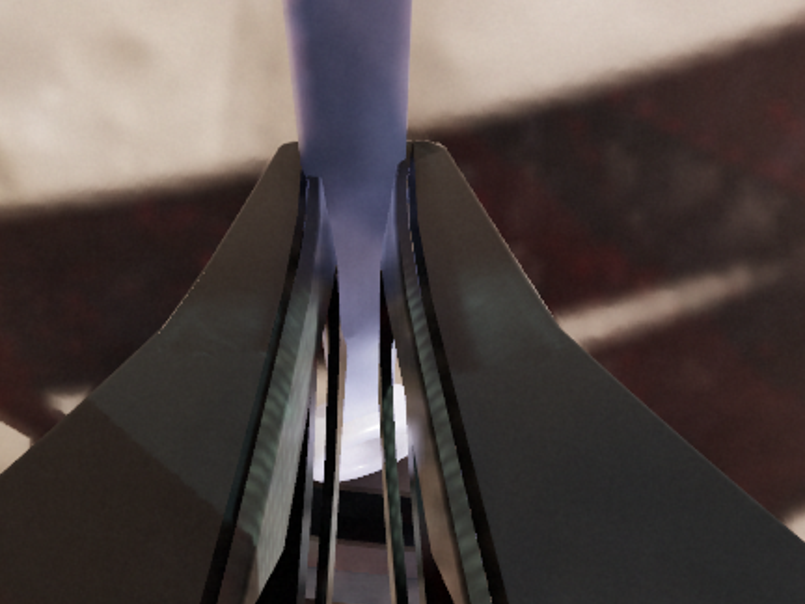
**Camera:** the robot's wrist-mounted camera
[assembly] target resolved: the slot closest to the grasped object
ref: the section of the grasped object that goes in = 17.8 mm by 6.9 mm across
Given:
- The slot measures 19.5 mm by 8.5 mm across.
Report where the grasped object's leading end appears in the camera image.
(362, 454)

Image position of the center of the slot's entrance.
(362, 516)

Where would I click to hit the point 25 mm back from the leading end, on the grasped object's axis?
(359, 390)

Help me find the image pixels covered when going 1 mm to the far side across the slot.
5.7

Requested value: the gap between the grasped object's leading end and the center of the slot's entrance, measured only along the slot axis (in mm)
17.6

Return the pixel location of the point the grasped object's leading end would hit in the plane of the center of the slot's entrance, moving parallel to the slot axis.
(363, 491)

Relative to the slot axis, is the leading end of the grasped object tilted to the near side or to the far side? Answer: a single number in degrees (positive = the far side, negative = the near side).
1

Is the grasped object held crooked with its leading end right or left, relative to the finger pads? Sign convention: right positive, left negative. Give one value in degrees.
0

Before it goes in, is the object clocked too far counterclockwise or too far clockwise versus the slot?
counterclockwise

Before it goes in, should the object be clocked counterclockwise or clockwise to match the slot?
clockwise

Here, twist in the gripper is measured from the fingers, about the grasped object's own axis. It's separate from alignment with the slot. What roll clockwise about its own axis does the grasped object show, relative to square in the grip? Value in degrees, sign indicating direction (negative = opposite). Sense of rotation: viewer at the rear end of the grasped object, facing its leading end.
-21

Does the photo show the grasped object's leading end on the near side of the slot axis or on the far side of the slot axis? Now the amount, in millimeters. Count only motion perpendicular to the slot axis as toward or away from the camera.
4.5 mm to the far side

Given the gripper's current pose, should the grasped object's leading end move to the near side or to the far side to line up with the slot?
near side

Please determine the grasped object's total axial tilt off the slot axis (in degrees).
1
